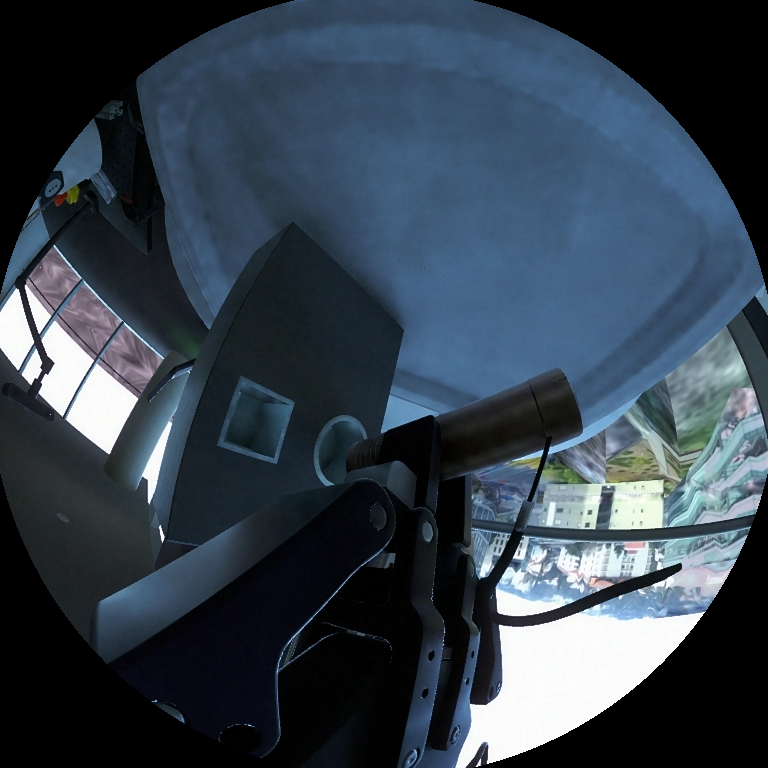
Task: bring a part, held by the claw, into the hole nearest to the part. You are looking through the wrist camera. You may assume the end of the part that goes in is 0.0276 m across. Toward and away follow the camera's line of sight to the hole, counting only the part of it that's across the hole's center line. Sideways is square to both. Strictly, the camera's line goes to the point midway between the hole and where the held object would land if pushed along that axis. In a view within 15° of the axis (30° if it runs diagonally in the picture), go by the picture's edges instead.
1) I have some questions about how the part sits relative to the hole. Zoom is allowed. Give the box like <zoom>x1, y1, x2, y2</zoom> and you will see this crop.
<zoom>260, 310, 610, 660</zoom>
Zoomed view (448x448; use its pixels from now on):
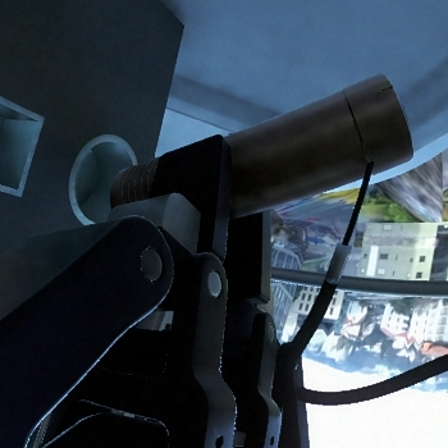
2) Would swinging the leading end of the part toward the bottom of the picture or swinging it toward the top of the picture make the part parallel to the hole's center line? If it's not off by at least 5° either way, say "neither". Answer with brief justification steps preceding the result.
Leading end at [135, 205]
50 mm back along its center line: [266, 165]
If it were straight, that would be at [269, 229]
The difference has a component of 63.5 px toward the top of the picture
At about 3.43 px/mm, that's 63.5 / 3.43 = 18.5 mm
Its tail end leans asin(18.5 / 50) = 22° that way, so its leading end points toward the bottom of the picture
So: Up
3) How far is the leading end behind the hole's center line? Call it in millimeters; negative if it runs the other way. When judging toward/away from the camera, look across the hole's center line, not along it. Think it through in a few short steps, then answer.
Leading end at [135, 205], hole at [107, 183]
Gap along the axis ≈ 12.1 mm
Pushed straight in, it lands at [111, 199]
Its miss has a component of 7.3 px away from the viewer
Scale that way ≈ 1.83 px/mm
Offset = 7.3 / 1.83 = 4.0 mm
So: 4.0
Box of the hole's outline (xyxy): [74, 141, 134, 223]
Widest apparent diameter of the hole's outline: 83 px
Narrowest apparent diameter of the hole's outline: 59 px
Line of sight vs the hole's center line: 46°
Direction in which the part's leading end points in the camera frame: [-0.81, 0.38, 0.46]
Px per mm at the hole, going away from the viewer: 1.9
